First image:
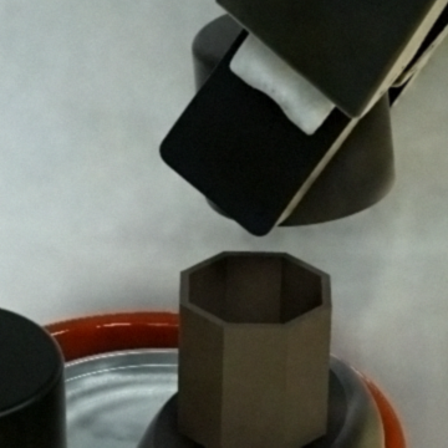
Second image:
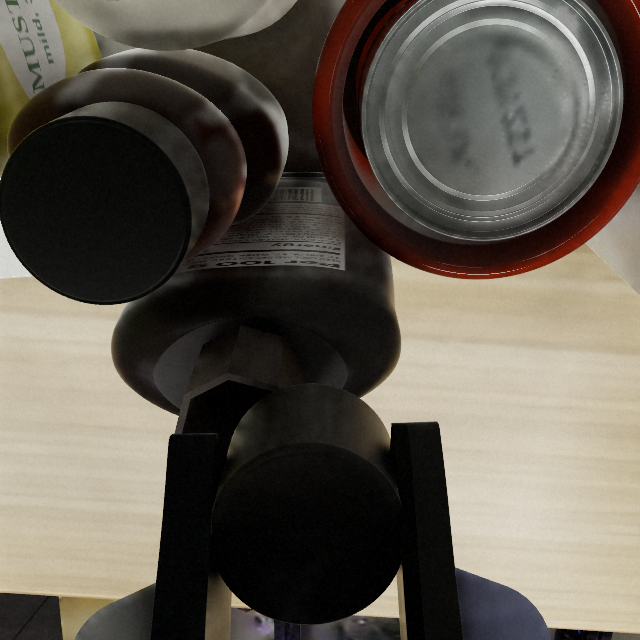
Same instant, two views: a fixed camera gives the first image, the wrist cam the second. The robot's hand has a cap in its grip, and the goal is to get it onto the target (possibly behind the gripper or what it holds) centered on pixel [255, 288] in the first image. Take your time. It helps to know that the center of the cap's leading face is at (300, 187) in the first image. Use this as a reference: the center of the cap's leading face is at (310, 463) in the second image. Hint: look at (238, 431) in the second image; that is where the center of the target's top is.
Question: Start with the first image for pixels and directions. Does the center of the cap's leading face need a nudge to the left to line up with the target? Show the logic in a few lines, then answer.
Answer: Leading end at (300, 187), target at (255, 288)
Gap along the axis ≈ 11.1 mm
Pushed straight on, it lands at (298, 248)
Its miss has a component of 41.9 px to the right
Scale that way ≈ 6.37 px/mm
Offset = 41.9 / 6.37 = 6.6 mm
Answer: Yes

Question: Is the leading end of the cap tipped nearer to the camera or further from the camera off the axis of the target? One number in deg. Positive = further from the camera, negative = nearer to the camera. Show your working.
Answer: If it were straight, the cap would be seen about 61° from end-on
It's seen about 66° from end-on
Its tail end leans 66 - 61 = 5° further from the camera, so its leading end points nearer to the camera
Answer: -5

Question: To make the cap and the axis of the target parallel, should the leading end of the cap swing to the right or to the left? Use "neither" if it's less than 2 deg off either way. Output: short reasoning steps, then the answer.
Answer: Leading end at (300, 187)
10 mm back along its center line: (293, 128)
If it were straight, that would be at (302, 130)
The difference has a component of 8.6 px to the left
At about 6.42 px/mm, that's 8.6 / 6.42 = 1.3 mm
Its tail end leans asin(1.3 / 10) = 7° that way, so its leading end points to the right
Answer: Left

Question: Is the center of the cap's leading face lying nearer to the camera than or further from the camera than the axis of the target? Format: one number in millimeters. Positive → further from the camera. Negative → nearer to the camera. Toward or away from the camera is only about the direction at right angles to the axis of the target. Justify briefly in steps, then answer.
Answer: The first image: leading end at (300, 187), target at (255, 288)
The second image: leading end at (310, 463), target at (238, 431)
Let g be the gap along the axis, d the offset away from the first image's camera, and s the offset to the right in the first image
s ≈ 6.6 mm
In the first image it looks 16.1 mm out along the axis: 0.86 g + 0.5 d = 16.1
In the second image it looks 2.9 mm out along the axis: 0.52 g - 0.56 d + 0.65 s = 2.9
Solving: g = 11.2 mm, d = 12.9 mm
Answer: 12.9
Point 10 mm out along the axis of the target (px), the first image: (256, 232)
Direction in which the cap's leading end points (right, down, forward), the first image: [0.11, 0.91, 0.39]
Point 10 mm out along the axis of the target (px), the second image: (231, 459)
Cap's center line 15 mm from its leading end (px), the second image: (309, 501)
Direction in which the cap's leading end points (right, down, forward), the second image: [0.01, -0.23, 0.97]
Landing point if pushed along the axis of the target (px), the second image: (312, 431)

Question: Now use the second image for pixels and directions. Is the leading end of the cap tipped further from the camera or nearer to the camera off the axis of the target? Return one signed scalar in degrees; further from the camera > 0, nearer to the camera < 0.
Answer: 9

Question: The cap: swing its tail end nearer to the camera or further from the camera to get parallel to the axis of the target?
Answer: Further
